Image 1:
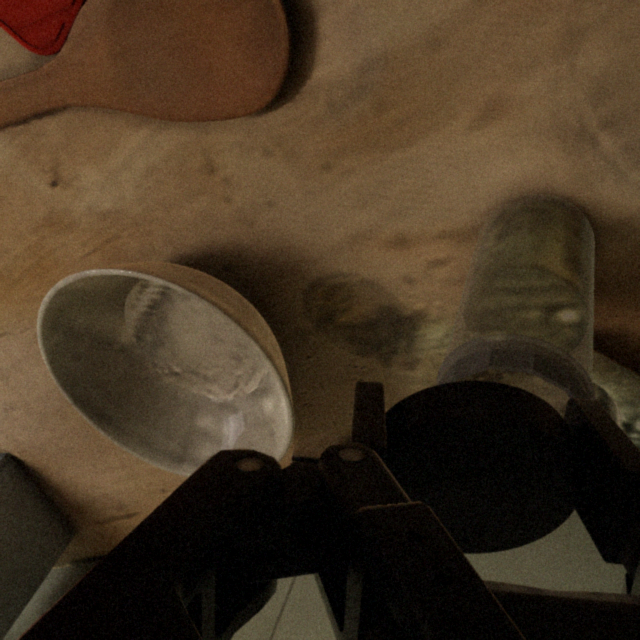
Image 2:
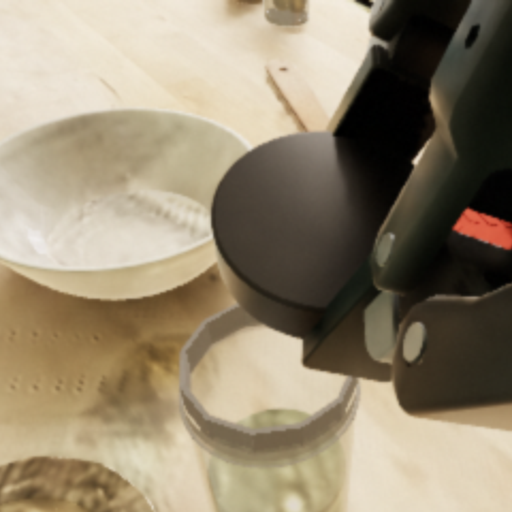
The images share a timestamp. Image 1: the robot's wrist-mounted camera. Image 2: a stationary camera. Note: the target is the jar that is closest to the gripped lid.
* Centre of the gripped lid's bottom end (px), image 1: (467,453)
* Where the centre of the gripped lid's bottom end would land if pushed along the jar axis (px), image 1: (481,380)
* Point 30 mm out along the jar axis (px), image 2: (261,268)
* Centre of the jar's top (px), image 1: (508,422)
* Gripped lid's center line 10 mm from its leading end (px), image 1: (471,485)
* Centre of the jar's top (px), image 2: (269,357)
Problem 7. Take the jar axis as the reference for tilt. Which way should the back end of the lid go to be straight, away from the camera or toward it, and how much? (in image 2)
Away from the camera, 13 degrees.
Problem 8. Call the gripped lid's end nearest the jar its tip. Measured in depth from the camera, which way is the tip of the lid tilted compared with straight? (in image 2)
Away from the camera
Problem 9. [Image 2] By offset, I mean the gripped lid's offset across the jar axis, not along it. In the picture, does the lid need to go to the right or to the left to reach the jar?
It needs to go to the left.
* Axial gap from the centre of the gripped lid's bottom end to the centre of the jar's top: 27.8 mm
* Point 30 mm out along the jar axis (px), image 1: (497,504)
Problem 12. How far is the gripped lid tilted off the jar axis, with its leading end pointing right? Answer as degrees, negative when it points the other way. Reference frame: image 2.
-1
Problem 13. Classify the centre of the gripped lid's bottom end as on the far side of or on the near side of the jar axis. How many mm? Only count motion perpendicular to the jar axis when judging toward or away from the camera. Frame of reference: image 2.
Far side, 9.6 mm
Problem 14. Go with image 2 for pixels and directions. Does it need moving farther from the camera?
No.
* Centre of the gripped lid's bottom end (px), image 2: (328,247)
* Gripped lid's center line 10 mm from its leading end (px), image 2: (331,219)
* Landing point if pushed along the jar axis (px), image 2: (326,327)
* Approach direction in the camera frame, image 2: [-0.08, 0.70, 0.71]
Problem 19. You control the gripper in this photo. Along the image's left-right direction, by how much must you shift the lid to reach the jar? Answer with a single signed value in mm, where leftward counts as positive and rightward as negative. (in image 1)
-9.4 mm
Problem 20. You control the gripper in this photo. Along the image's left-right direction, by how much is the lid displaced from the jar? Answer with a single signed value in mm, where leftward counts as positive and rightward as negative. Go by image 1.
+9.4 mm
